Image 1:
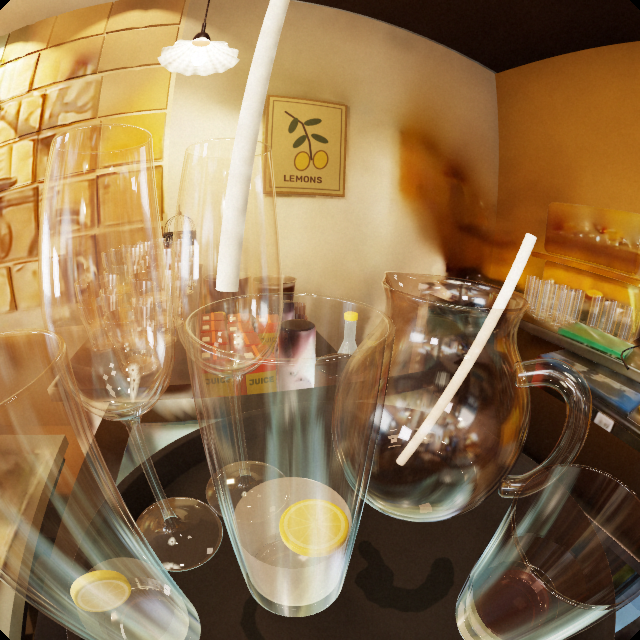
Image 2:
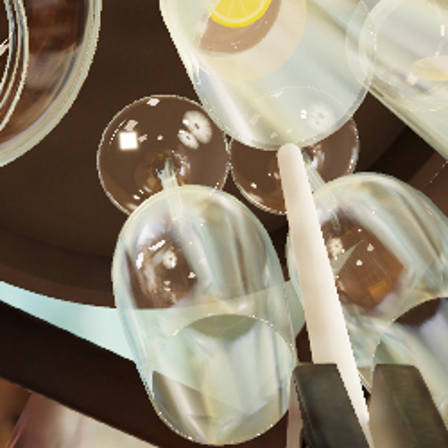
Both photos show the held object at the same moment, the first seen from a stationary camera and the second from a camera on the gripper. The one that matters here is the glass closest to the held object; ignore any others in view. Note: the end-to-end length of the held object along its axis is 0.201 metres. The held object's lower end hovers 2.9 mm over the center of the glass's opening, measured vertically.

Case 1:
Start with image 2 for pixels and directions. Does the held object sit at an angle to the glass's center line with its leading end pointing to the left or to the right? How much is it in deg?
Right, 8°

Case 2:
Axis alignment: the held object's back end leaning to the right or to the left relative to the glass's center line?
Left

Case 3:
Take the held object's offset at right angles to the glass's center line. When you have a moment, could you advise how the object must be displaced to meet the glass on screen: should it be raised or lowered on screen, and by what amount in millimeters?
Raised, 30.7 mm

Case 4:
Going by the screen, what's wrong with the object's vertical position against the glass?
It's low
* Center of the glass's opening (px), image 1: (289, 317)
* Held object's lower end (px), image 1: (226, 290)
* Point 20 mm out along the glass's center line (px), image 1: (290, 246)
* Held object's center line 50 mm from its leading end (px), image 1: (244, 150)
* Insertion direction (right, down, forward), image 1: [-0.03, 0.95, 0.32]
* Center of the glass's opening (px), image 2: (284, 59)
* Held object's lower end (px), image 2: (289, 155)
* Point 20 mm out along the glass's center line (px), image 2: (298, 71)
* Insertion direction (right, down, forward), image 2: [-0.10, -0.44, 0.89]
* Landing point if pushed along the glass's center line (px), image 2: (287, 152)
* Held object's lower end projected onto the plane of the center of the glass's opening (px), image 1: (227, 298)
